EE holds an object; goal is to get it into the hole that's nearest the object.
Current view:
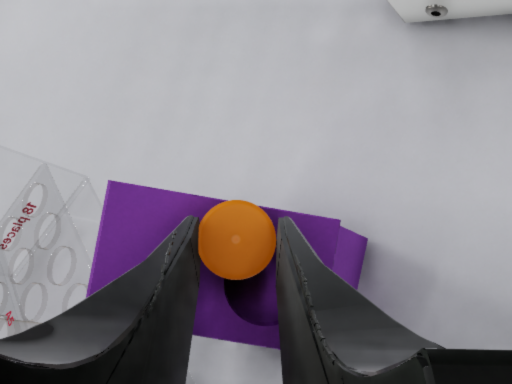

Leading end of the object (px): (237, 240)
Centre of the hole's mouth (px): (266, 283)
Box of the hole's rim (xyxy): [223, 240, 308, 326]
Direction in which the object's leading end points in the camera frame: [0.02, 0.12, 0.99]
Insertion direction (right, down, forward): [-0.03, 0.07, 1.00]

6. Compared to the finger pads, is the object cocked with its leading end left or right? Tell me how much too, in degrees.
1 deg right

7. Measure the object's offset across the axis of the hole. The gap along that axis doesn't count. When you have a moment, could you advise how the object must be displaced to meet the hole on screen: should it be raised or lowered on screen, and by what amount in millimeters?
Lowered, 11.8 mm

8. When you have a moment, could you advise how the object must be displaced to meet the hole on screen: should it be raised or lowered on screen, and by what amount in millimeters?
Lowered, 11.8 mm

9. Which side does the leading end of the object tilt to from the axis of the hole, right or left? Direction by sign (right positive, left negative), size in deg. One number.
3

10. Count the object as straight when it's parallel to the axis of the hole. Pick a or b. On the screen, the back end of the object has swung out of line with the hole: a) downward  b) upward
b

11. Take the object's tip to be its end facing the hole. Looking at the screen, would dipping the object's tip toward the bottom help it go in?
No
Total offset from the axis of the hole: 14.2 mm
